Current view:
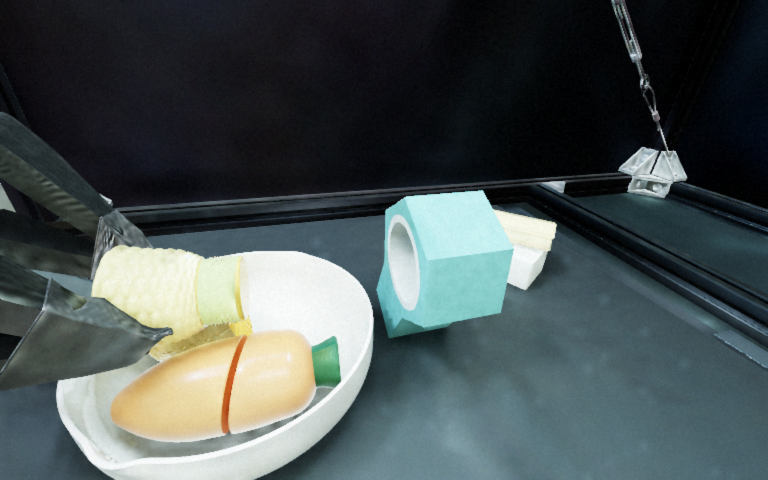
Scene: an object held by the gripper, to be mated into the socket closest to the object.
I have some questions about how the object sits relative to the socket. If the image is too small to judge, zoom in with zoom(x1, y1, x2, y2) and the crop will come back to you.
zoom(40, 60, 460, 480)
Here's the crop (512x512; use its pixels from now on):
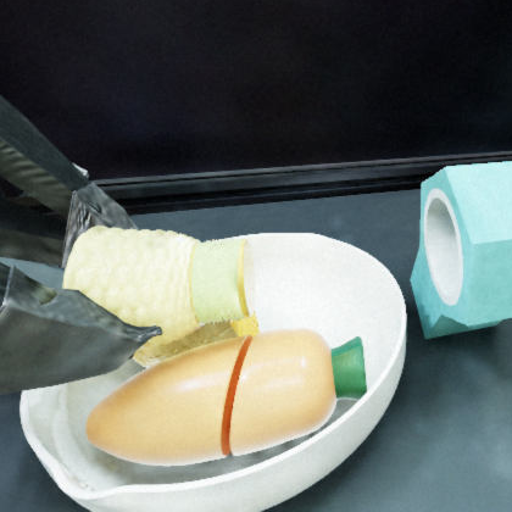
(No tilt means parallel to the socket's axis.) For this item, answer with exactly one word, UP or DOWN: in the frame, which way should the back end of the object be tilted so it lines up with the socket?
DOWN
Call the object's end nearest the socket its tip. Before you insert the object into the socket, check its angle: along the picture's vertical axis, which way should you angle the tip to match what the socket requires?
Up
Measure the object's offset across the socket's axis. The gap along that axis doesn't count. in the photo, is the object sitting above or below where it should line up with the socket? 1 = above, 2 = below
2
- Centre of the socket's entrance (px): (440, 246)
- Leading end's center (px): (250, 277)
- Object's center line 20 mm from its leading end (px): (179, 284)
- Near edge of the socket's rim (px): (457, 244)
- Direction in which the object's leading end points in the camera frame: [0.96, -0.07, 0.26]
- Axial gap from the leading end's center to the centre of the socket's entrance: 63.8 mm
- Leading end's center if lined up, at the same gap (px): (248, 272)
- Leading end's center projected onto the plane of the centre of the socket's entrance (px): (440, 251)
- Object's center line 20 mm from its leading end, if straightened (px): (179, 287)
